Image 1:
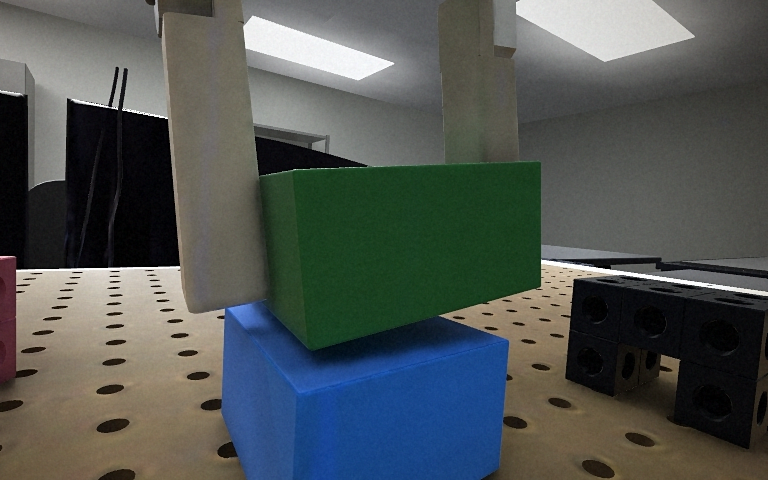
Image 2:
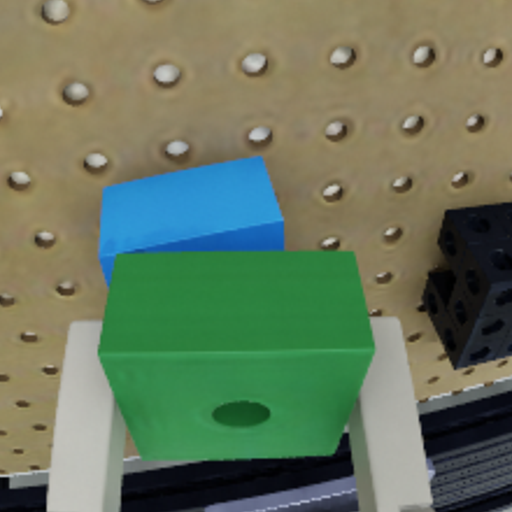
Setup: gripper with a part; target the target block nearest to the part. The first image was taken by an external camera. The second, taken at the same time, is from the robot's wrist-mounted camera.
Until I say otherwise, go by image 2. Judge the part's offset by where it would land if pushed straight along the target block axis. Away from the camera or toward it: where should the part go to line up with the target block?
Away from it
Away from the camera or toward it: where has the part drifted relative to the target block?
Toward it
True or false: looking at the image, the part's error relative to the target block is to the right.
True
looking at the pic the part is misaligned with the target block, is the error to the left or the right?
to the right
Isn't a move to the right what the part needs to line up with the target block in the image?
No
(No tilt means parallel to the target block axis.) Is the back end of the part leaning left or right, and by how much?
Left, 8°
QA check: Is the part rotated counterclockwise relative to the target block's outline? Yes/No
No
